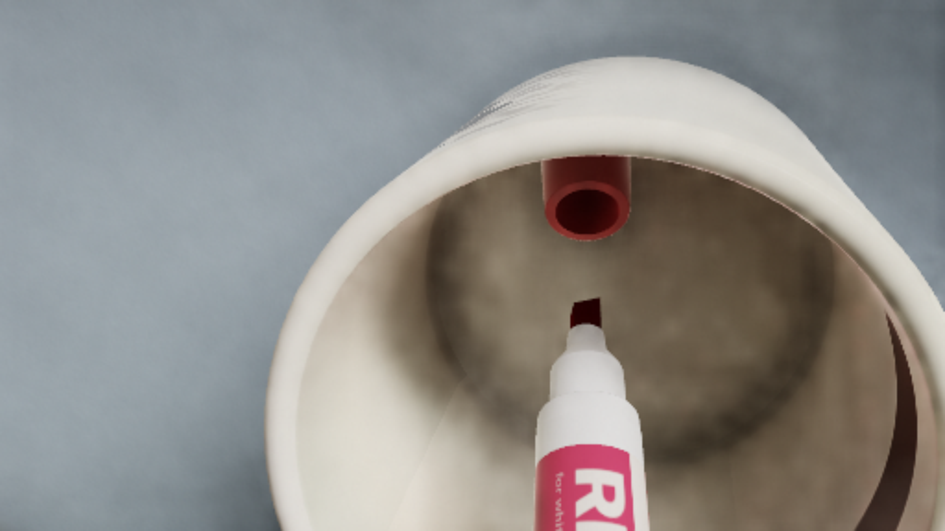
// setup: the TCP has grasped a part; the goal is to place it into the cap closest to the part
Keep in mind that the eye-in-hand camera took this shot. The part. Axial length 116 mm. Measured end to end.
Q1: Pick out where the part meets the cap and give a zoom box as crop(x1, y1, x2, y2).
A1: crop(410, 30, 810, 430)
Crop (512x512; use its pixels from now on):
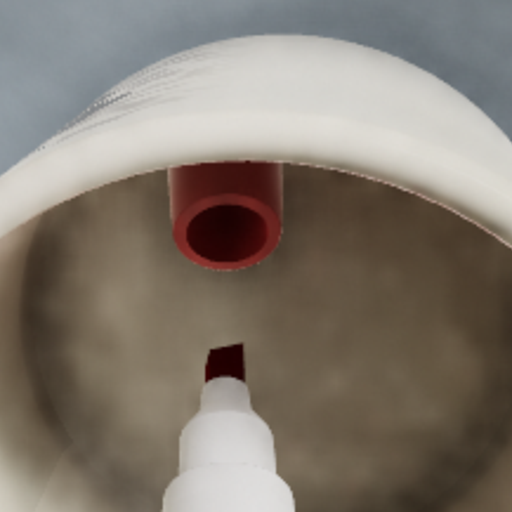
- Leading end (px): [228, 350]
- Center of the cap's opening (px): [227, 234]
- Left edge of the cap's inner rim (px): [185, 236]
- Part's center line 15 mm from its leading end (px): [230, 437]
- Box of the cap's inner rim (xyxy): [186, 204, 268, 262]
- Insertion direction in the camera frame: [0.06, -0.74, 0.67]
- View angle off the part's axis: 48°
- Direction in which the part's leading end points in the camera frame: [0.06, -0.72, 0.70]
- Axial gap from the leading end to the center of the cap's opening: 24.3 mm
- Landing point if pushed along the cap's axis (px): [223, 225]
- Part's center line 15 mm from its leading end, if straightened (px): [231, 440]

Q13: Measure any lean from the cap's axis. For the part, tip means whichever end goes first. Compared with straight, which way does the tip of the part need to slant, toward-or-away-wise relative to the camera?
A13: Toward the camera

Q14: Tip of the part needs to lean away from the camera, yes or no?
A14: No

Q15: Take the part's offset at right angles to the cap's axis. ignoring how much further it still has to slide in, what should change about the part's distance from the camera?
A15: make it farther

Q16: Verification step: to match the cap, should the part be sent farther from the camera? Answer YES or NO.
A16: YES
